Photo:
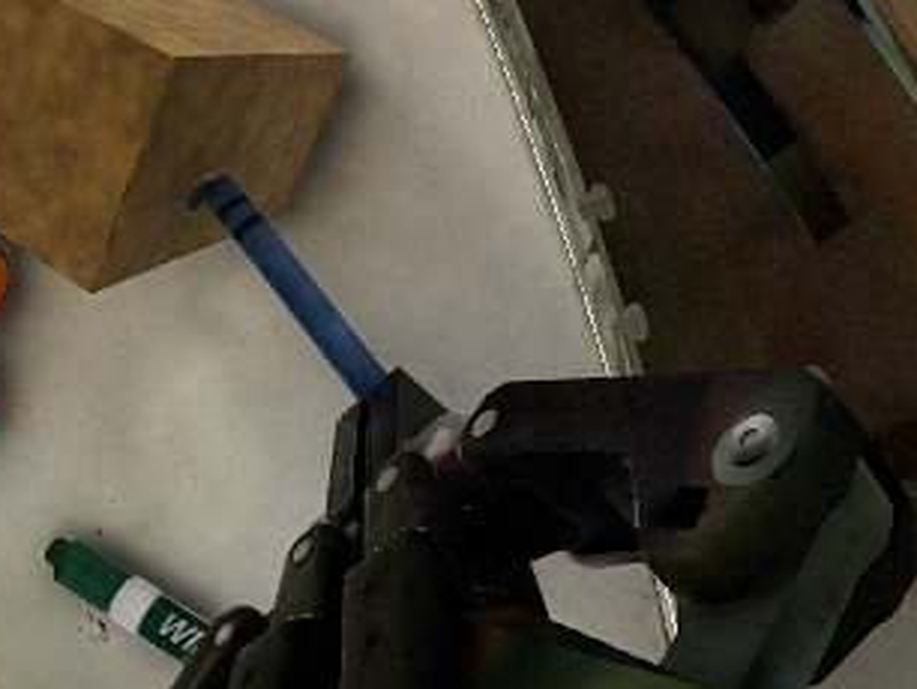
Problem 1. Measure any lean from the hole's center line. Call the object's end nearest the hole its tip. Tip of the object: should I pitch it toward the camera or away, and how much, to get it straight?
Toward, 4°

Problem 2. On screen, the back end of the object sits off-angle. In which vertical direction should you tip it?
Up

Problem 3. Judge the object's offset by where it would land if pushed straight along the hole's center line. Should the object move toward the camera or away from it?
away

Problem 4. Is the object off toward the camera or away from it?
toward

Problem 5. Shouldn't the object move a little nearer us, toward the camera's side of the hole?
No

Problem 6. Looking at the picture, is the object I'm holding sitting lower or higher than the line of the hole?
higher

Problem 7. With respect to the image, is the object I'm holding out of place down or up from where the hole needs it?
up

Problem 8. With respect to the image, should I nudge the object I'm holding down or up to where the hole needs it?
down
